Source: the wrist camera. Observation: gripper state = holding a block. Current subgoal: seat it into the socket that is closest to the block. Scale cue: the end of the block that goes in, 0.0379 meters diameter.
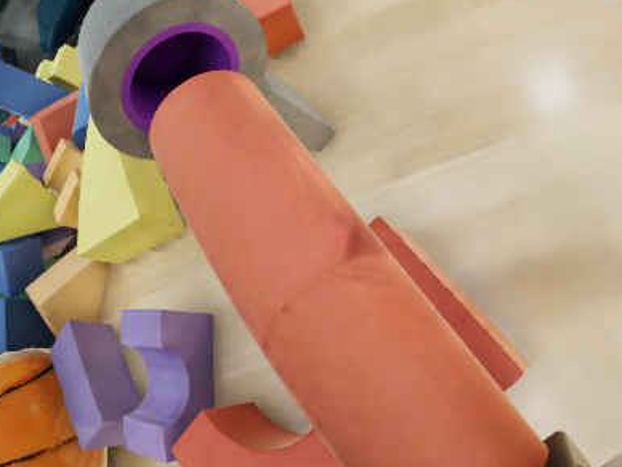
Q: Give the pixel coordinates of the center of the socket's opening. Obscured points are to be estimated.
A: [181, 82]

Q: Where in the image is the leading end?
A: [205, 122]

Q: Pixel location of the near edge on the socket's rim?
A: [158, 42]

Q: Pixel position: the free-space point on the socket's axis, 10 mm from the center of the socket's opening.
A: [189, 95]

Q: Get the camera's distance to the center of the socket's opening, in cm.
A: 16.5 cm

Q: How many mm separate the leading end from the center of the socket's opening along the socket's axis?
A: 27.6 mm

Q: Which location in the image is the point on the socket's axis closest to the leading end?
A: [206, 121]

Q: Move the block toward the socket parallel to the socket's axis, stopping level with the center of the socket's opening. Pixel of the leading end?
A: [180, 82]

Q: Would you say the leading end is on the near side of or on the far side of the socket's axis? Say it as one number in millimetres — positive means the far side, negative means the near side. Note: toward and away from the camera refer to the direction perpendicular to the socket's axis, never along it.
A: -0.3

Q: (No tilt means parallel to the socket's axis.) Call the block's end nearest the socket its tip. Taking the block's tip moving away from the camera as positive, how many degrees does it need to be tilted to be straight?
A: 4°

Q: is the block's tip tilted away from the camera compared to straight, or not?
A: no
